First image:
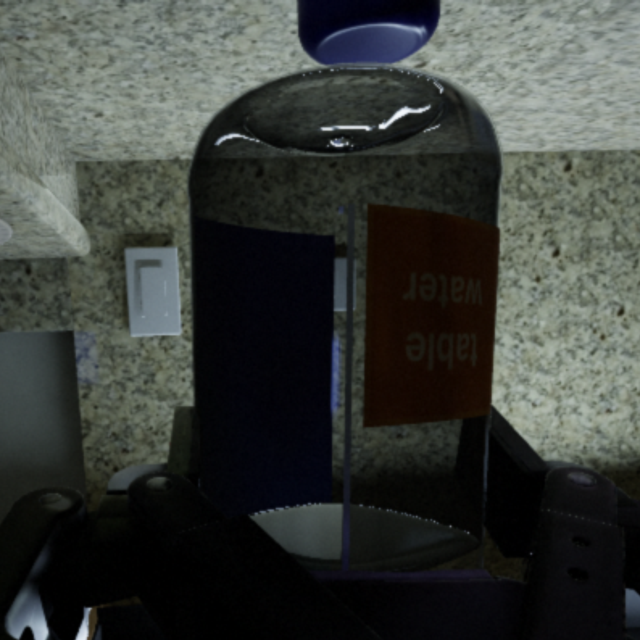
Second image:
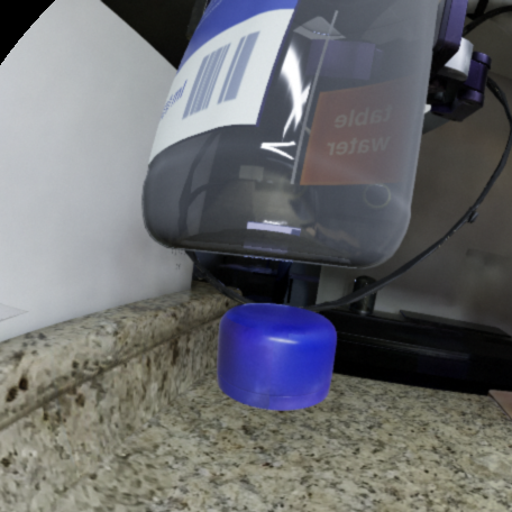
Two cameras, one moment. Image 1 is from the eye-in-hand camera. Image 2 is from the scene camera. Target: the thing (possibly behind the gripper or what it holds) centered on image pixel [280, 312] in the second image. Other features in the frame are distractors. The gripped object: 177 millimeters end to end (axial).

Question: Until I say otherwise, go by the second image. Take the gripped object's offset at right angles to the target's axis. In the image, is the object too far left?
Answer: Yes
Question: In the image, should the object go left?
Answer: No
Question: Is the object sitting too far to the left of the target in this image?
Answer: Yes
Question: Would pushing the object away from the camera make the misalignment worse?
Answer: Yes
